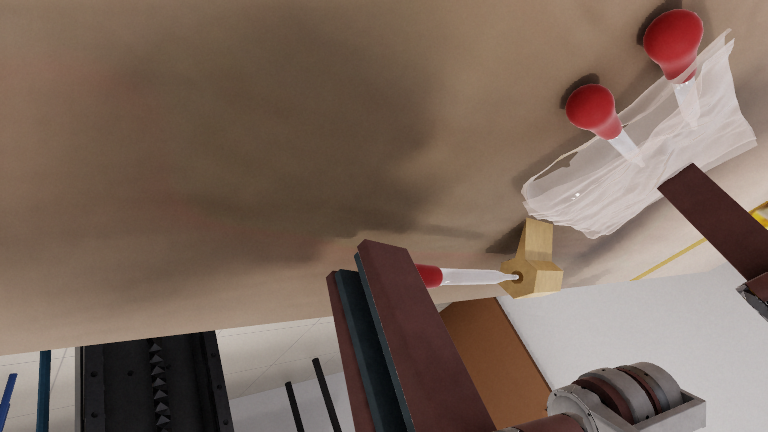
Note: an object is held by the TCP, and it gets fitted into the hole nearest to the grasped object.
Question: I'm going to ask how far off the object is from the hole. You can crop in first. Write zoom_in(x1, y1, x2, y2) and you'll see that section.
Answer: zoom_in(460, 240, 560, 340)
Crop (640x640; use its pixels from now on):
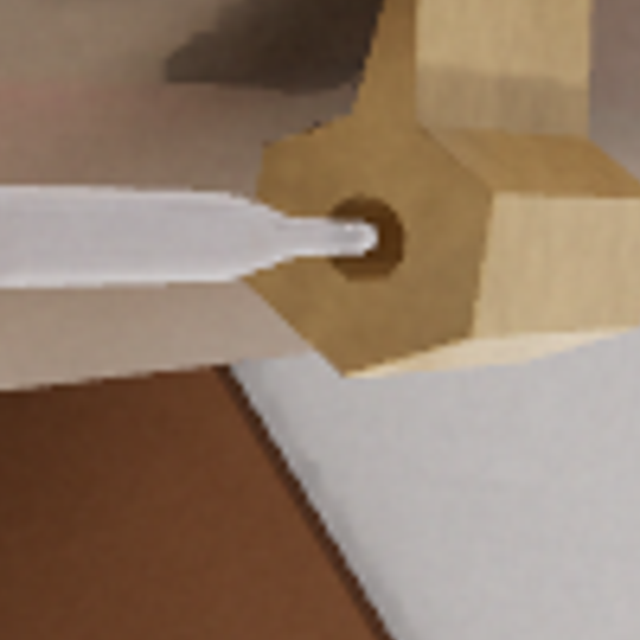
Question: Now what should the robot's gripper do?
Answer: It's lined up and straight, so push it straight in.
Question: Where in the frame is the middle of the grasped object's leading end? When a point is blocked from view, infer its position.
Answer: (361, 237)
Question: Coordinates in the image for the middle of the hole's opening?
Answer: (363, 239)
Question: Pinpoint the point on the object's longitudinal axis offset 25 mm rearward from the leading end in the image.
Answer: (227, 236)
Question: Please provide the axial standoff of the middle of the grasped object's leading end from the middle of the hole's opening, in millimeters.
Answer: 1.4 mm
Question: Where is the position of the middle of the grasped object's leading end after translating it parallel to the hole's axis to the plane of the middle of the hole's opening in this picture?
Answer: (368, 237)
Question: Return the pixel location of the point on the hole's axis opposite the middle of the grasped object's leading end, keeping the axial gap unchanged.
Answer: (356, 239)
